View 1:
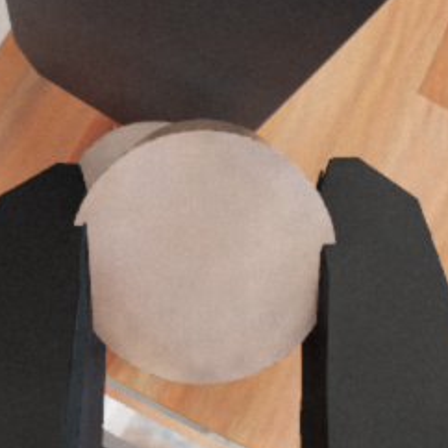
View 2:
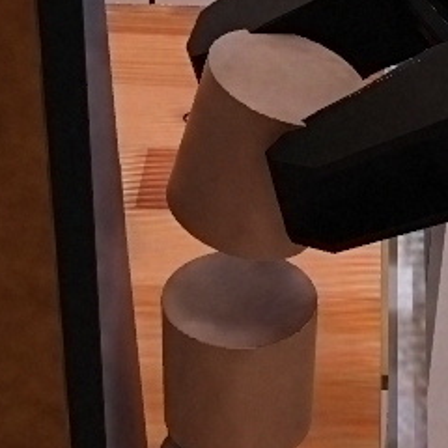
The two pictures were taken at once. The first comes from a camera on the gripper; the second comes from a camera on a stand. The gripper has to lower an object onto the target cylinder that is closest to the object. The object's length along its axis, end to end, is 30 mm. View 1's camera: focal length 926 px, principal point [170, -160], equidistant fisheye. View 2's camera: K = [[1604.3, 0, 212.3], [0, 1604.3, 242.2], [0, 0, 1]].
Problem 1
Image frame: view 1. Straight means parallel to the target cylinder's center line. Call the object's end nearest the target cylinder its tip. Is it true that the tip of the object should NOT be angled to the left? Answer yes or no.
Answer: no

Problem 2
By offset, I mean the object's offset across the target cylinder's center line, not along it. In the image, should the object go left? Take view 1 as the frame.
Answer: Yes

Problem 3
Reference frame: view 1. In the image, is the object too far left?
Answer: No

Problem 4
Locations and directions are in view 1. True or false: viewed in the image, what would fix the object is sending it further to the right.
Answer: False

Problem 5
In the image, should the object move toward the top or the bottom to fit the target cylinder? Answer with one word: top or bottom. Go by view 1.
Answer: top

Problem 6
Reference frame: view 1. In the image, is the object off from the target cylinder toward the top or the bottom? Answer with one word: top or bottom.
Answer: bottom

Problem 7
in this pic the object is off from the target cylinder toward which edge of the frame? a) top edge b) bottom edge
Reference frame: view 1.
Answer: b

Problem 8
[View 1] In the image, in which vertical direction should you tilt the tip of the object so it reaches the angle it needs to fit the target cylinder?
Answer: Down

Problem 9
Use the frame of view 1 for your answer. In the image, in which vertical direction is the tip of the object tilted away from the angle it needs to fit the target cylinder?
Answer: Up
